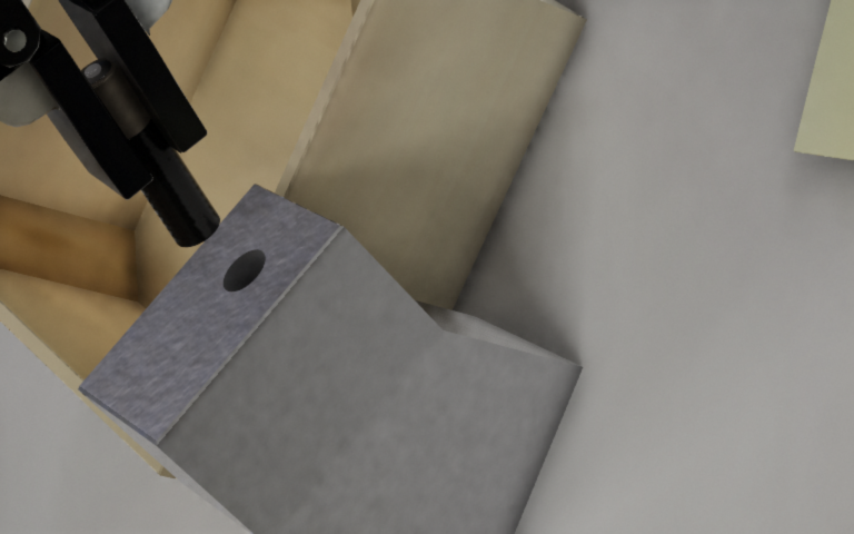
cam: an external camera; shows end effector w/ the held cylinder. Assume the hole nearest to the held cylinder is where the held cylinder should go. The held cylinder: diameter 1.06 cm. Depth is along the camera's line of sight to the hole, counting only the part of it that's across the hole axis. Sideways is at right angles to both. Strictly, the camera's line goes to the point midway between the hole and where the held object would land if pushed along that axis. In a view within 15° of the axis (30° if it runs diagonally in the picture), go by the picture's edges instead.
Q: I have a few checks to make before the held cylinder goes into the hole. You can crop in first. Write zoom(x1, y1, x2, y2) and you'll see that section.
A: zoom(10, 20, 340, 350)
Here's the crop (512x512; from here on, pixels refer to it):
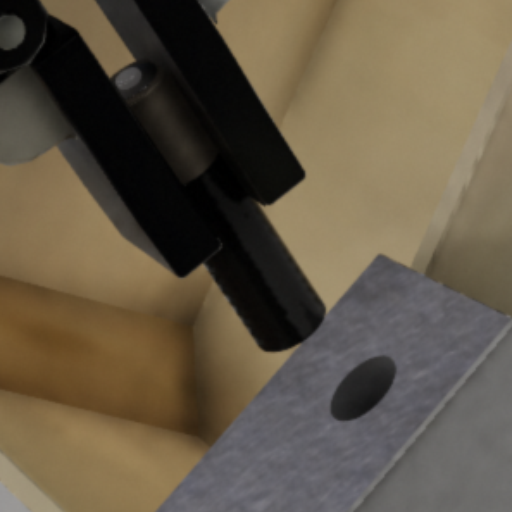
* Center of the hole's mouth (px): (363, 388)
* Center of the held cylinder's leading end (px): (292, 326)
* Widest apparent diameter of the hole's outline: 83 px
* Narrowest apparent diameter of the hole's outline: 42 px
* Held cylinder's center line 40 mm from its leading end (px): (144, 102)
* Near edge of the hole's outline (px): (378, 403)
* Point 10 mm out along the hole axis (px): (317, 343)
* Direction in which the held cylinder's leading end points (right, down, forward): [0.43, 0.72, 0.55]
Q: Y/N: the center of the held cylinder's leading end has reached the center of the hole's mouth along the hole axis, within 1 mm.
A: No
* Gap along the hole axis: 12.8 mm
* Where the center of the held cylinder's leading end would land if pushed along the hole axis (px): (350, 384)
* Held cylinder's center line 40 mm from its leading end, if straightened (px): (100, 136)
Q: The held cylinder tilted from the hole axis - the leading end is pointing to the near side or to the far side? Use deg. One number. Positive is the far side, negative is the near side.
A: 1.2
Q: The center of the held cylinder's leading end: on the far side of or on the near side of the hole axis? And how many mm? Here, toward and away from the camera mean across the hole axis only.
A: Far side, 3.2 mm
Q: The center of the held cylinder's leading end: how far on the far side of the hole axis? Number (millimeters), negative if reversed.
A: 3.2
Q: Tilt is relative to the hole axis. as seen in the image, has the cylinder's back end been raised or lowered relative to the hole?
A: it's been raised.
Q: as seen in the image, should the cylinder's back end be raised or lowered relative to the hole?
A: it should be lowered.
